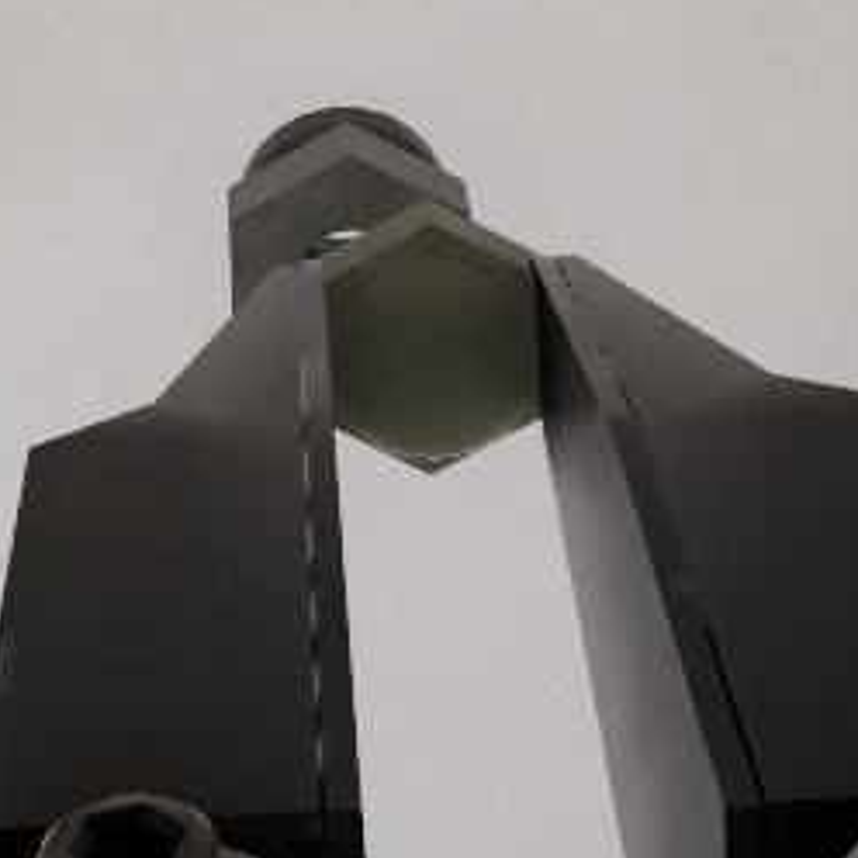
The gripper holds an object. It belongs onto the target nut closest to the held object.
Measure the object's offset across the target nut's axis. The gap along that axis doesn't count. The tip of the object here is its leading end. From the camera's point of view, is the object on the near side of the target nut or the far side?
The near side.
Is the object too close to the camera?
Yes.
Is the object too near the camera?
Yes
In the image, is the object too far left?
No
